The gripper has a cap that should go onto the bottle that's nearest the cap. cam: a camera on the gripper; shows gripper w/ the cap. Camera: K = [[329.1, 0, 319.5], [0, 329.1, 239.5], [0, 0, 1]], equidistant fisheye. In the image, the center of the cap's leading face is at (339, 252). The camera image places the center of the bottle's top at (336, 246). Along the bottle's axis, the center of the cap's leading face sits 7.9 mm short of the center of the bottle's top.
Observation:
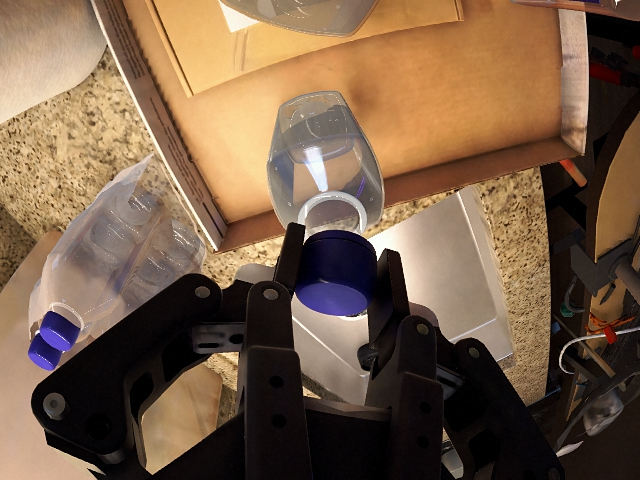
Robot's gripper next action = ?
Swing the cap's tail end 14 degrees right and 13 degrees toward the camera, pivoting on its leading end. Shift the cap 3.0 mm away from the camera. Then push it straight on.
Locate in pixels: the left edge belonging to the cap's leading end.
(303, 251)
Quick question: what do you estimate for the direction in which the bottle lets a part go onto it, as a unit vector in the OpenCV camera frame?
[-0.06, -0.60, 0.80]
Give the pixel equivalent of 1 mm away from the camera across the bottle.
1.8
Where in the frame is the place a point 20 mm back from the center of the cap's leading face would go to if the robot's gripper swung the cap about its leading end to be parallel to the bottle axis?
(345, 287)
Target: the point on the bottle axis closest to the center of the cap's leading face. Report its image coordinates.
(338, 258)
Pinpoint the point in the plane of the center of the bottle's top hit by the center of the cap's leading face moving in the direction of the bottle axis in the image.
(337, 240)
